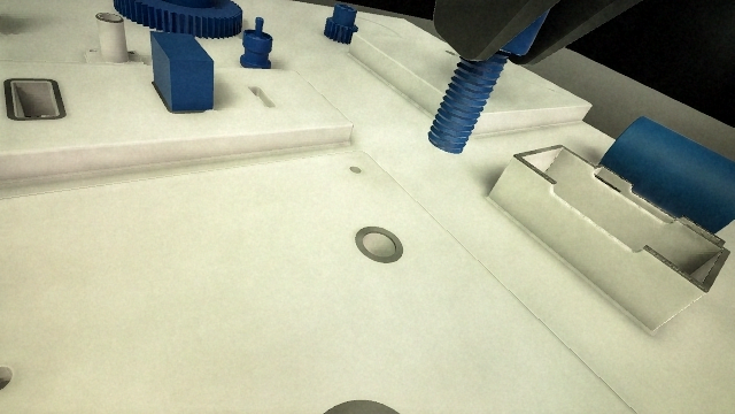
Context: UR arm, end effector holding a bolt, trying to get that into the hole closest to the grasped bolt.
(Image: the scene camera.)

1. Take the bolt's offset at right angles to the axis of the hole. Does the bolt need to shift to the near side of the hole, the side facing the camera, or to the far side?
near
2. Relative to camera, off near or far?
Far
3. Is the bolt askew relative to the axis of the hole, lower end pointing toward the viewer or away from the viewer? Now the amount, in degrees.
2° toward
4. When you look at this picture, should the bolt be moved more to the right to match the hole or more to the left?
left
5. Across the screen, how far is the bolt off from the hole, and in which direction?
4.0 mm to the right
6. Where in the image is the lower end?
[444, 143]
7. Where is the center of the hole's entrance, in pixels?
[379, 243]
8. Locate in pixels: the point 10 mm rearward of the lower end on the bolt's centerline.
[465, 97]
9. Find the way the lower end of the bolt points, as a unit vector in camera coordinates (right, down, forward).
[-0.28, 0.77, 0.58]
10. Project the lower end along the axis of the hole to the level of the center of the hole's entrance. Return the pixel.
[396, 243]
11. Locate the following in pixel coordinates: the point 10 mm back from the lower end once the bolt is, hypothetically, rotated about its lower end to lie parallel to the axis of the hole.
[466, 98]
